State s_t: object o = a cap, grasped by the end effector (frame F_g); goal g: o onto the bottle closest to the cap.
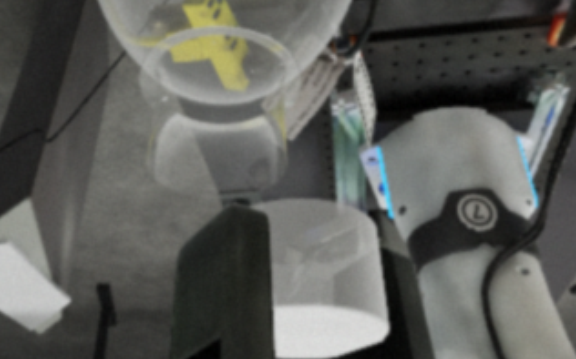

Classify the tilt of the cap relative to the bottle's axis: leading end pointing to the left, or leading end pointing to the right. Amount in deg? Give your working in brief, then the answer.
Leading end at (299, 234)
10 mm back along its center line: (301, 288)
If it were straight, that would be at (302, 289)
The difference has a component of 1.6 px to the left
At about 5.52 px/mm, that's 1.6 / 5.52 = 0.3 mm
Its tail end leans asin(0.3 / 10) = 2° that way, so its leading end points to the right
So: Right, 2°

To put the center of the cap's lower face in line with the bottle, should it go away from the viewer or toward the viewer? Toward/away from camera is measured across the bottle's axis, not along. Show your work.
Leading end at (299, 234), bottle at (220, 88)
Gap along the axis ≈ 24.4 mm
Pushed straight on, it lands at (292, 127)
Its miss has a component of 39.7 px away from the viewer
Scale that way ≈ 2.73 px/mm
Offset = 39.7 / 2.73 = 14.5 mm
So: Toward

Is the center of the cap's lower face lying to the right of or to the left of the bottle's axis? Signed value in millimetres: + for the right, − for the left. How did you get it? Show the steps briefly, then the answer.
Leading end at (299, 234), bottle at (220, 88)
Gap along the axis ≈ 24.4 mm
Pushed straight on, it lands at (292, 127)
Its miss has a component of 71.3 px to the right
Scale that way ≈ 4.69 px/mm
Offset = 71.3 / 4.69 = 15.2 mm
So: +15.2
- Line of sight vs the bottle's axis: 53°
